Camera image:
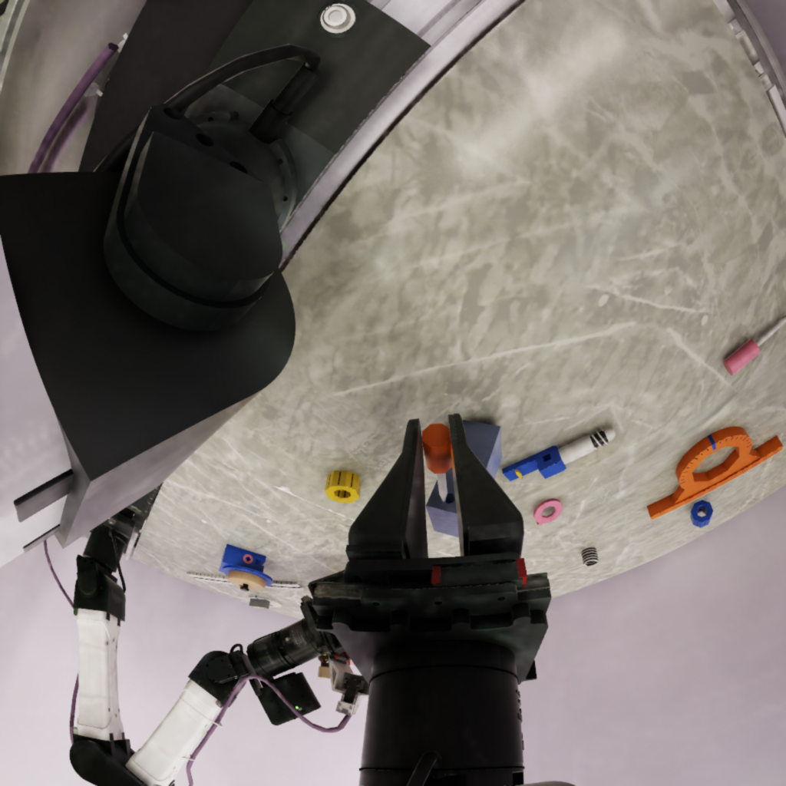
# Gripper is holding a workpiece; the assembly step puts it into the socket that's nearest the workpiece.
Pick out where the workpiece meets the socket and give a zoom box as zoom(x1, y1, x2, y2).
zoom(390, 440, 490, 540)
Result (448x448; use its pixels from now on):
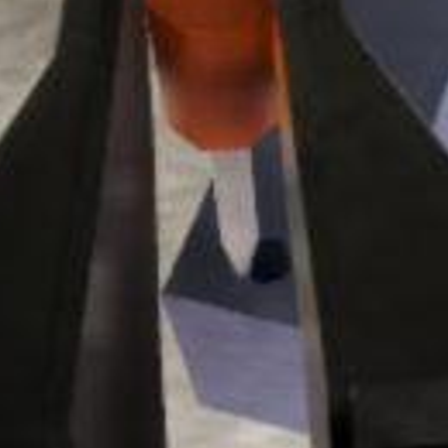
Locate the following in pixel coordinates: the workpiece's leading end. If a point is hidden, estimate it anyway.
(243, 269)
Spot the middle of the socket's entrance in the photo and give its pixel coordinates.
(266, 260)
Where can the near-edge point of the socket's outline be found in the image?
(272, 282)
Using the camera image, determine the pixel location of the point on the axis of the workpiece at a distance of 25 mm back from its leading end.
(234, 190)
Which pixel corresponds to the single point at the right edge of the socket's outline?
(292, 254)
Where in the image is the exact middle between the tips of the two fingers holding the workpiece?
(216, 23)
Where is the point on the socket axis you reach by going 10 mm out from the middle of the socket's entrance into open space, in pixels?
(258, 226)
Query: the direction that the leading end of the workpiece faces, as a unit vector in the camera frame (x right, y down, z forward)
[0.16, 0.65, 0.74]
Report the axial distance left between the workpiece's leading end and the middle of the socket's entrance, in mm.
3.4
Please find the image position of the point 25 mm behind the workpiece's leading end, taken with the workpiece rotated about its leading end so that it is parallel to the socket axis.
(218, 178)
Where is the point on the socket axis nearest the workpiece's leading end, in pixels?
(264, 249)
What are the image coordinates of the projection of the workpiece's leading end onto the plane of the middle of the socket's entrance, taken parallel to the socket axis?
(246, 281)
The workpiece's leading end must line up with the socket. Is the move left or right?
Right
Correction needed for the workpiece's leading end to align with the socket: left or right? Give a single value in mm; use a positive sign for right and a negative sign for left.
3.6
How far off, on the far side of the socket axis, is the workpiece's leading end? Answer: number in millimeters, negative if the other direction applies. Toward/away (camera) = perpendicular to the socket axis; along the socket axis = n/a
-2.5
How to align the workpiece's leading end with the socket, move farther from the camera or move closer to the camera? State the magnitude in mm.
2.5 mm farther
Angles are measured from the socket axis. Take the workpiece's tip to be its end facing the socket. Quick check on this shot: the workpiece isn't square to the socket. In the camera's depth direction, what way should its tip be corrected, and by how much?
Toward the camera, 5°
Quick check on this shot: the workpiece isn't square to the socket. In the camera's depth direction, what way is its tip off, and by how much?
Away from the camera, 5°
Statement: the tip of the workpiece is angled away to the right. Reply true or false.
false
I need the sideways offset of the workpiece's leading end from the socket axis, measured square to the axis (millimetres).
4.4
